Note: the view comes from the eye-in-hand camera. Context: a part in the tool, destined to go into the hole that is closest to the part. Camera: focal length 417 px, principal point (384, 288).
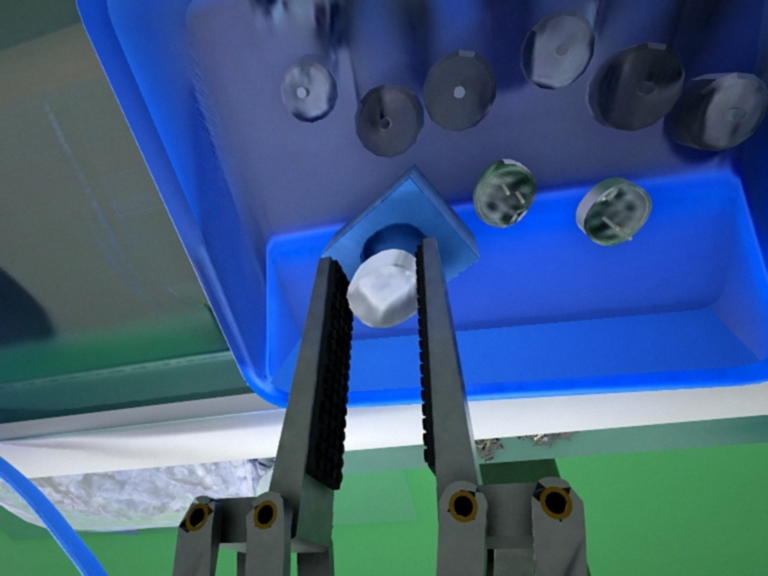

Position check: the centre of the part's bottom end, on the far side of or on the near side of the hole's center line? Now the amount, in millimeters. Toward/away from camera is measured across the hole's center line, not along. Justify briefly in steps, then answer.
Leading end at (389, 280), hole at (395, 256)
Gap along the axis ≈ 14.7 mm
Pushed straight in, it lands at (393, 266)
Its miss has a component of 10.2 px to the far side
Scale that way ≈ 2.22 px/mm
Offset = 10.2 / 2.22 = 4.6 mm
Answer: far side, 4.6 mm

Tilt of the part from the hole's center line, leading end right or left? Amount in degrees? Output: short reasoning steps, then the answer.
Leading end at (389, 280)
10 mm back along its center line: (386, 291)
If it were straight, that would be at (386, 291)
The difference has a component of 0.4 px left
At about 2.72 px/mm, that's 0.4 / 2.72 = 0.1 mm
Its rear end leans asin(0.1 / 10) = 1° that way, so its leading end points right
Answer: right, 1°

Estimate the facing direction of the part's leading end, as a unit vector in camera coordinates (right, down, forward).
[0.13, -0.43, 0.89]
